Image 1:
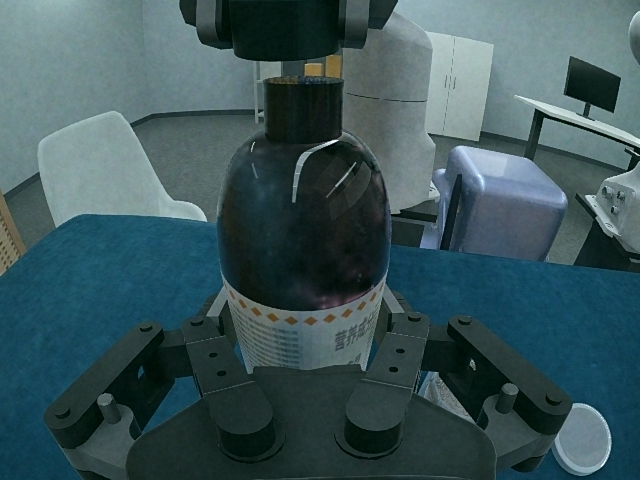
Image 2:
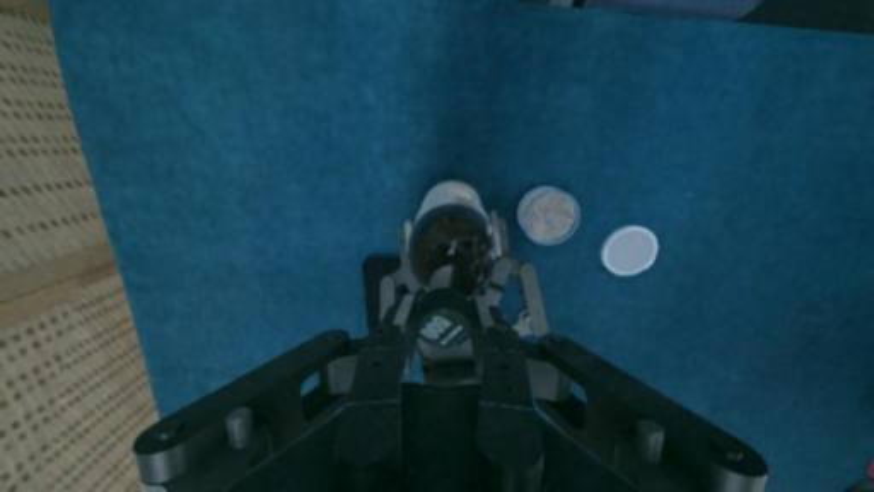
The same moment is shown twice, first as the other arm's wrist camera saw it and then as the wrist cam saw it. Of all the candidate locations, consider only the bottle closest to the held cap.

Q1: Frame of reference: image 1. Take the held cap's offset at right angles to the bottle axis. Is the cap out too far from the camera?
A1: No
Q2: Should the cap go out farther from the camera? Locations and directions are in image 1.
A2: Yes
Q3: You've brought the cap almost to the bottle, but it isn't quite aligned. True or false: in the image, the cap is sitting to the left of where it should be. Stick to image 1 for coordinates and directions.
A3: True
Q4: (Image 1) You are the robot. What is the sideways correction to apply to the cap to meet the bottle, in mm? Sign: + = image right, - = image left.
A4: +5 mm
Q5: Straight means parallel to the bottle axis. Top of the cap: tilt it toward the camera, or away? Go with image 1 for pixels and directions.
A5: Away
